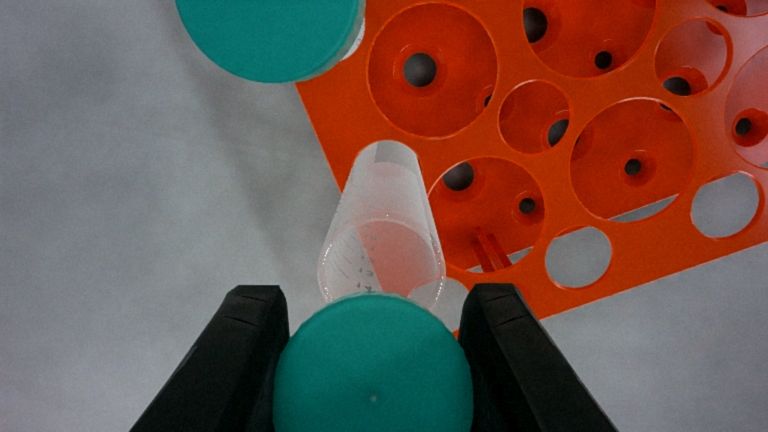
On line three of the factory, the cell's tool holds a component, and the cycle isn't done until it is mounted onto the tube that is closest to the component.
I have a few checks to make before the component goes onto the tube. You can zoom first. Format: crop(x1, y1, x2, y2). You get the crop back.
crop(230, 112, 550, 432)
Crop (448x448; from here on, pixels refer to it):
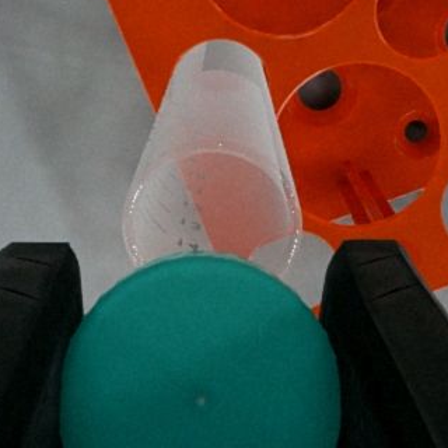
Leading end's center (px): (201, 376)
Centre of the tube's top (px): (211, 227)
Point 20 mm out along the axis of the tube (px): (208, 339)
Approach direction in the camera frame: [0.01, -0.27, 0.96]
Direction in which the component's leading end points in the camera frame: [-0.01, 0.12, 0.99]
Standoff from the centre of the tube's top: 7.6 mm
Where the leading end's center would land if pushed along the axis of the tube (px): (203, 331)
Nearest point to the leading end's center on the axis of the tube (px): (210, 262)

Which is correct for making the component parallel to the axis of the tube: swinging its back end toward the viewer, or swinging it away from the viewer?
Away

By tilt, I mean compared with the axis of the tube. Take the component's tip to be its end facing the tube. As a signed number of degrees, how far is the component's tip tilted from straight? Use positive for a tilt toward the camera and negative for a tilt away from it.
-23°

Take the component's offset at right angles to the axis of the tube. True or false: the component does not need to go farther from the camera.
True

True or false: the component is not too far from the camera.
False

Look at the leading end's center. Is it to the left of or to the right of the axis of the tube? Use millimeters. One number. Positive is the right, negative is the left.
-0.4
